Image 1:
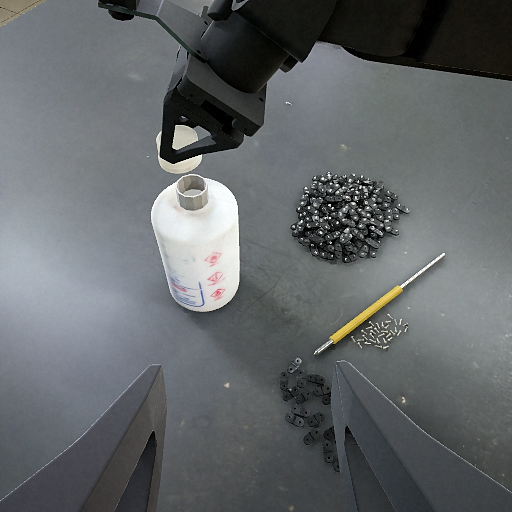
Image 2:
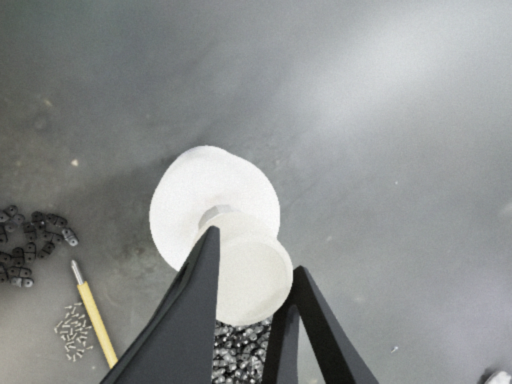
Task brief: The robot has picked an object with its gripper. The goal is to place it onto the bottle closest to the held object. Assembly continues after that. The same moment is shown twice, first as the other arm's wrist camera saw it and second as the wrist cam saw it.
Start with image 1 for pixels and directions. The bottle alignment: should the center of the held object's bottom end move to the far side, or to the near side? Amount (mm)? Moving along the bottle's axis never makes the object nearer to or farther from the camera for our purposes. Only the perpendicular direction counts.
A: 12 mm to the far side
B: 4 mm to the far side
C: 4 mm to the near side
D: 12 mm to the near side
B
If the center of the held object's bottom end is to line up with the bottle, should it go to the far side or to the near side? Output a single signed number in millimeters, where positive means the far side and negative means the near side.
4
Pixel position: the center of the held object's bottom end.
(180, 159)
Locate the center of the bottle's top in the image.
(191, 185)
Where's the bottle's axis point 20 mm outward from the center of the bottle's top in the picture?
(189, 171)
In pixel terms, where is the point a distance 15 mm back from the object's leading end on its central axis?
(178, 146)
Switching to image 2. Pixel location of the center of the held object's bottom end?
(234, 255)
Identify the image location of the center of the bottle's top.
(226, 239)
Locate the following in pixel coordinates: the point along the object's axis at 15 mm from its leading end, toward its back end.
(241, 269)
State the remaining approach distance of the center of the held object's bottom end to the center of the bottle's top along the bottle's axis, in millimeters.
40 mm
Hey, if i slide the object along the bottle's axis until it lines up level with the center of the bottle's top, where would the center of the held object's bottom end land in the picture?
(223, 227)
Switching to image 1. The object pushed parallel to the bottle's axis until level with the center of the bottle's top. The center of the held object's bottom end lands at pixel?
(185, 188)
